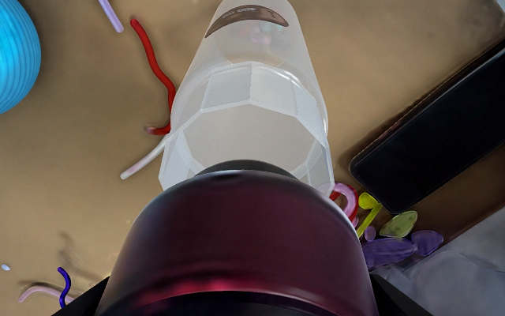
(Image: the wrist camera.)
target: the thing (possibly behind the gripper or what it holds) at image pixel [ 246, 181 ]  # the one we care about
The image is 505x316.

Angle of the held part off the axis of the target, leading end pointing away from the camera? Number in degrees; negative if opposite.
0
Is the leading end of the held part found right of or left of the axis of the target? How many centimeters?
right, 0.1 cm
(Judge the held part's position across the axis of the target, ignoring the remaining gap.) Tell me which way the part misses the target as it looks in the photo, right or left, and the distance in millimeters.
Right, 1 millimeter
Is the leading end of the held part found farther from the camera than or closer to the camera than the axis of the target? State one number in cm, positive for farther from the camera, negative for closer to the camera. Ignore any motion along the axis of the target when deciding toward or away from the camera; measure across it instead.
+0.9
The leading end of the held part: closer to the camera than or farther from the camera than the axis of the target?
farther
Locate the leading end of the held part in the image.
(246, 212)
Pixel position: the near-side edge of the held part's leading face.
(249, 155)
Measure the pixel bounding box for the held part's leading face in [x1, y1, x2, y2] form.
[180, 156, 312, 259]
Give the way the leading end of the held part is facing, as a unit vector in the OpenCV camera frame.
[0.02, -0.52, 0.85]
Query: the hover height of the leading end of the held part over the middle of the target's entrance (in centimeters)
0.6 cm
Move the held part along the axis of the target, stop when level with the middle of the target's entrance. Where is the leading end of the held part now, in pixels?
(247, 202)
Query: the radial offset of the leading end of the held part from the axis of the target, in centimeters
0.9 cm
